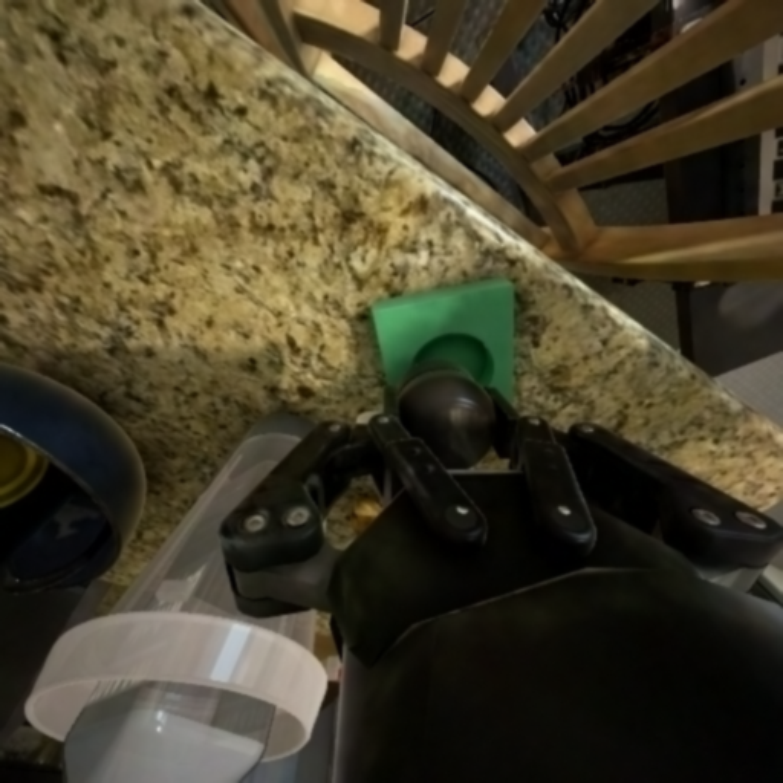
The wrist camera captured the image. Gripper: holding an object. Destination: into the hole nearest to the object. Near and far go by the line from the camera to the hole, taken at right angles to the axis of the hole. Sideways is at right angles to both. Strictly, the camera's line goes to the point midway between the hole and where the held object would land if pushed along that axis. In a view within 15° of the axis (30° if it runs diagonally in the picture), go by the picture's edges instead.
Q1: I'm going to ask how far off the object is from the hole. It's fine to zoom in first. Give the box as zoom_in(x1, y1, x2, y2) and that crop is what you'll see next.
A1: zoom_in(300, 250, 530, 480)
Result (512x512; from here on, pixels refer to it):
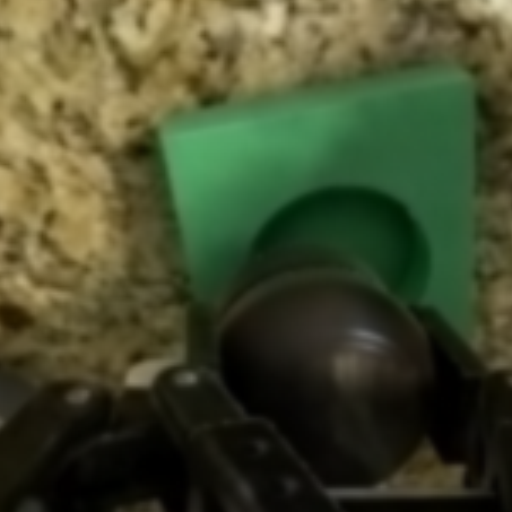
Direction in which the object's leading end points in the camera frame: [-0.03, -0.48, 0.88]
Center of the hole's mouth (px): [336, 276]
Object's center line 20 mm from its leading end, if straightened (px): [311, 369]
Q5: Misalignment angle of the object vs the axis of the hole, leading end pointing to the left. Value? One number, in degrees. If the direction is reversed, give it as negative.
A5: 1
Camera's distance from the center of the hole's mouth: 20.1 cm
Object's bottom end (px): [299, 326]
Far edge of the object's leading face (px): [325, 395]
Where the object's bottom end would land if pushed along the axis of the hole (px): [290, 289]
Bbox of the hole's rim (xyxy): [243, 186, 430, 354]
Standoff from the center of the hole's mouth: 20.7 mm
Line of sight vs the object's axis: 31 degrees
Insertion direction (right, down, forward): [-0.02, -0.49, 0.87]
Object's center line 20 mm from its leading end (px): [312, 368]
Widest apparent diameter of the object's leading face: 181 px
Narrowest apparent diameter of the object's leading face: 156 px
